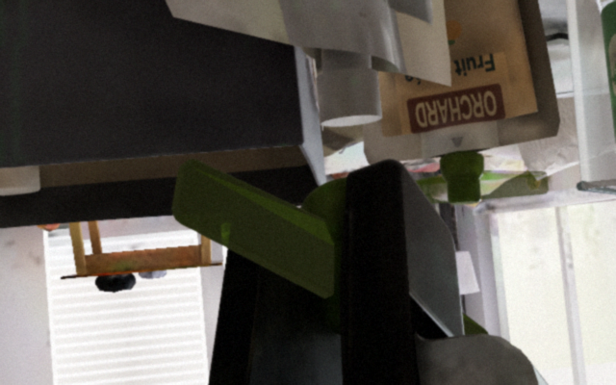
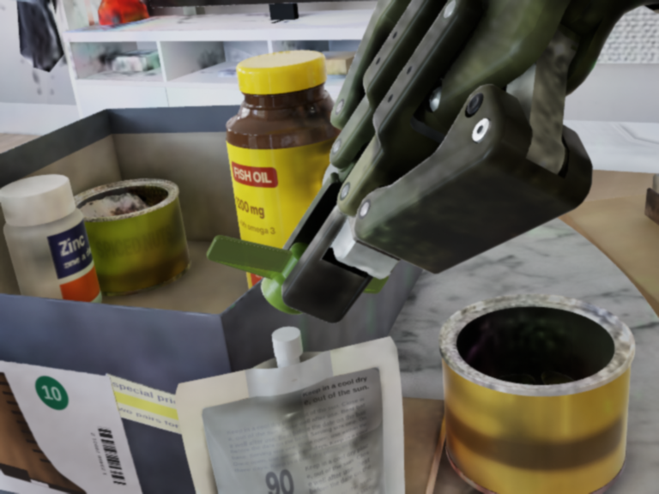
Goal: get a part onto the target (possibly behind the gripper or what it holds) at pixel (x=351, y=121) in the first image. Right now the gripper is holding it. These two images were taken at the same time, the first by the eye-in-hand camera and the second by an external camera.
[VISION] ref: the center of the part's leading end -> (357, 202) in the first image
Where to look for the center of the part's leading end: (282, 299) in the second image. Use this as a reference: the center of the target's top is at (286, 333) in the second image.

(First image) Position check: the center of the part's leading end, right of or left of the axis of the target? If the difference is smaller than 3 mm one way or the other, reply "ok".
ok
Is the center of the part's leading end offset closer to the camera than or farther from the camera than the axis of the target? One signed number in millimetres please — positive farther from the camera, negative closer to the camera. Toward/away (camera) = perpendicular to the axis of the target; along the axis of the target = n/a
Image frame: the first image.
-0.5
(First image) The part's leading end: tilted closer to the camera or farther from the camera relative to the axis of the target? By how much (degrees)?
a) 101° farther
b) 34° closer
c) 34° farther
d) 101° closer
c
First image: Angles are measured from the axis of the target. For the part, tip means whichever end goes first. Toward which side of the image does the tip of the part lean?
Right
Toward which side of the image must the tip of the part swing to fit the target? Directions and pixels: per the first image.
Left
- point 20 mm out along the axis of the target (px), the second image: (278, 281)
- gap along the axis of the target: 13.0 mm
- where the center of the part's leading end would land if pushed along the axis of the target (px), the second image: (287, 333)
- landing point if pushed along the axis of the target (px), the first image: (349, 121)
